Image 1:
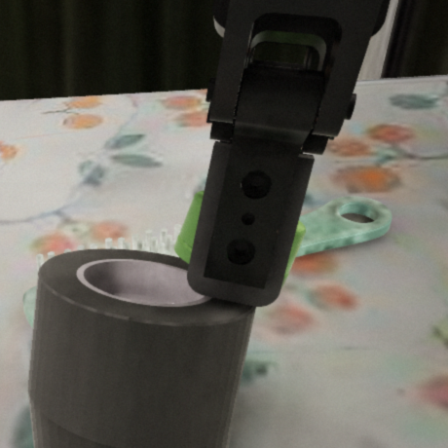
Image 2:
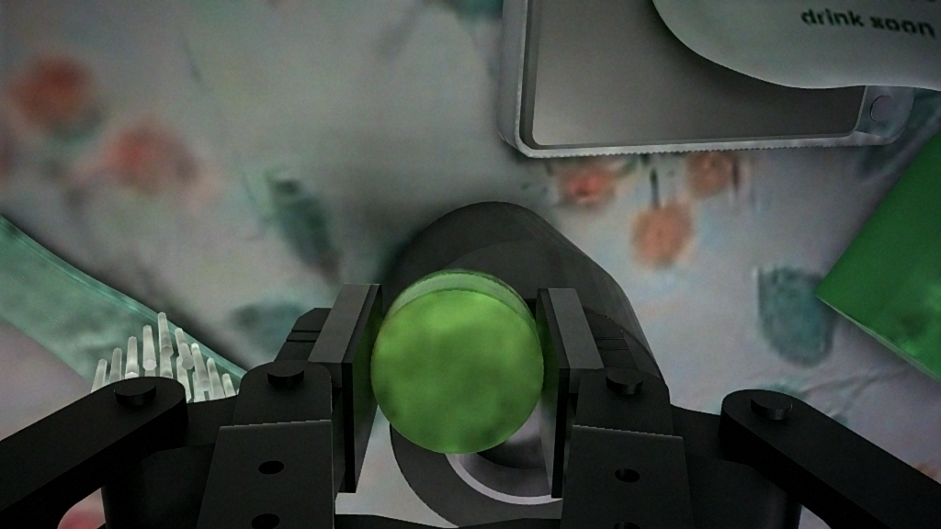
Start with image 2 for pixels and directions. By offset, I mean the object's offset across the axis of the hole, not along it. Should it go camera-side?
No.
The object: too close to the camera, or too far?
Too close
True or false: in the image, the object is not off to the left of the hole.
False
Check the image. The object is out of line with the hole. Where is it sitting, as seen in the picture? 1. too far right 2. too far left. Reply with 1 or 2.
2
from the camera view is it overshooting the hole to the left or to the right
to the left
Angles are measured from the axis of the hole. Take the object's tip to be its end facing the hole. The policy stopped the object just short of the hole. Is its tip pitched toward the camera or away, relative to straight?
Its tip is pitched away from the camera.
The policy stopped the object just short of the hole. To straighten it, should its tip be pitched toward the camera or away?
Its tip should be pitched toward the camera.
